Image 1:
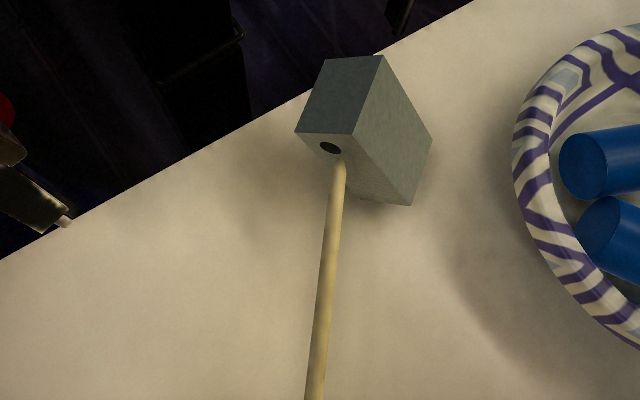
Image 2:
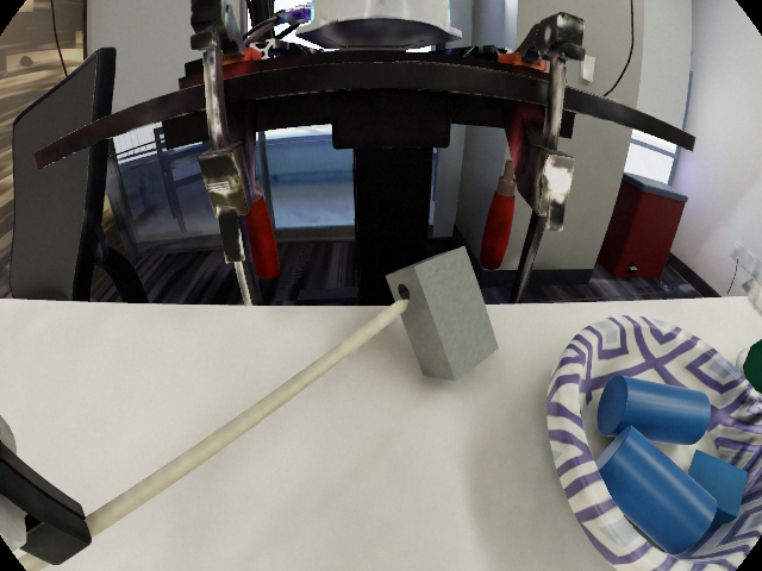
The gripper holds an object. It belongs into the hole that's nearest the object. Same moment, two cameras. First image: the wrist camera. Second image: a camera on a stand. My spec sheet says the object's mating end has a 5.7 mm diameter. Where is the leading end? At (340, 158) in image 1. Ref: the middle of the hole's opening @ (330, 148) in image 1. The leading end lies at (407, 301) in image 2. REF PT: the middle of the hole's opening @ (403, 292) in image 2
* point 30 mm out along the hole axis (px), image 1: (300, 222)
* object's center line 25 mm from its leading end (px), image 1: (332, 224)
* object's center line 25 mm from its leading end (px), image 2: (370, 329)
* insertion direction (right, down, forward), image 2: [0.80, -0.34, 0.49]
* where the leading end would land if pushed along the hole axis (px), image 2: (410, 299)
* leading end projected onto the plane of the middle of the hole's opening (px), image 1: (342, 154)
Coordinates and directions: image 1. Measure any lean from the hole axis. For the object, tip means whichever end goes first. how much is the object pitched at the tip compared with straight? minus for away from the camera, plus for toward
-2°
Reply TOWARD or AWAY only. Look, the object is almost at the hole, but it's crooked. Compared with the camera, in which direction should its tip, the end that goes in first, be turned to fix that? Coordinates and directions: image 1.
TOWARD
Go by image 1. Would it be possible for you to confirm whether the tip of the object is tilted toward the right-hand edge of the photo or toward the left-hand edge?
It is tilted toward the left-hand edge.
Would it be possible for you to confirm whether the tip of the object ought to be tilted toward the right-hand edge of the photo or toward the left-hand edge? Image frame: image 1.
It ought to be tilted toward the right-hand edge.
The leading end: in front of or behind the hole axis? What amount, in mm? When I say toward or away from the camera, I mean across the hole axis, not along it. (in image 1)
1.2 mm behind
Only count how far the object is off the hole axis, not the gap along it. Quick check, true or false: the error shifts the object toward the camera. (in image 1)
False
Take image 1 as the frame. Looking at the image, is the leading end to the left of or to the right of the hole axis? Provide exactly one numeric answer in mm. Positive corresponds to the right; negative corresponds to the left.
+4.7
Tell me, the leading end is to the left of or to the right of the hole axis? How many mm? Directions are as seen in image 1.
4.7 mm right
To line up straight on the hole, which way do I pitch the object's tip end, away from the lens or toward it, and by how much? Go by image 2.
Toward the lens, 11°
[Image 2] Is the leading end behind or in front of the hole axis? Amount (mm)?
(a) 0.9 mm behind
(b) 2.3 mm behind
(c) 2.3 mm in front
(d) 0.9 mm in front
c
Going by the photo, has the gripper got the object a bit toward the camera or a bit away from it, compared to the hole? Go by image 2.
A bit toward the camera, 2.3 mm.
